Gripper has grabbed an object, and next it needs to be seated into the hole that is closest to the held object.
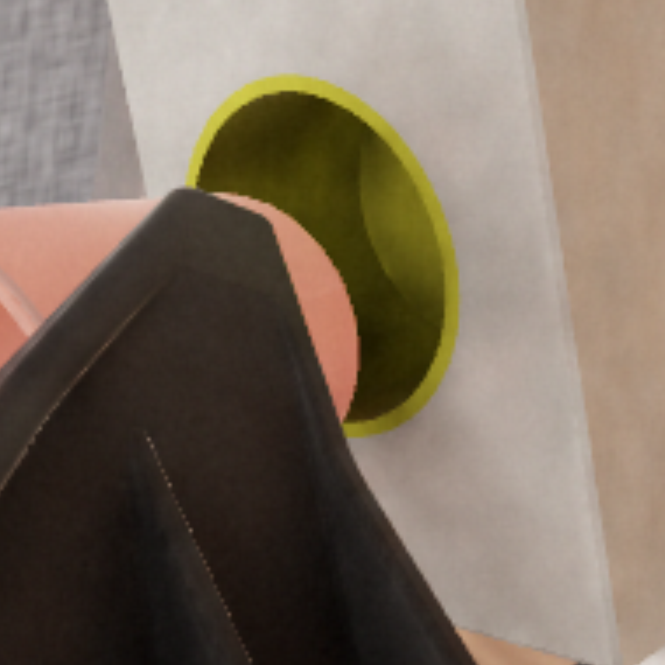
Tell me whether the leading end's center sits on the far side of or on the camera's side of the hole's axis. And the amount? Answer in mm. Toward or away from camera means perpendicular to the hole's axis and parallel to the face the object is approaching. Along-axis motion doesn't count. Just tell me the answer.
Far side, 6.9 mm
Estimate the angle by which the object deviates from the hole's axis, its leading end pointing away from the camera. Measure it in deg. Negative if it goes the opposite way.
14
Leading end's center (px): [244, 330]
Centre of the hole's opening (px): [306, 262]
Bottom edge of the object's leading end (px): [293, 459]
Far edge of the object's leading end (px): [148, 365]
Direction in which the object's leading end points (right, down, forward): [0.66, -0.23, 0.72]
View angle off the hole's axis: 48 deg
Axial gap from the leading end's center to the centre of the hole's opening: 6.7 mm
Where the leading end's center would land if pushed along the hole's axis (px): [284, 315]
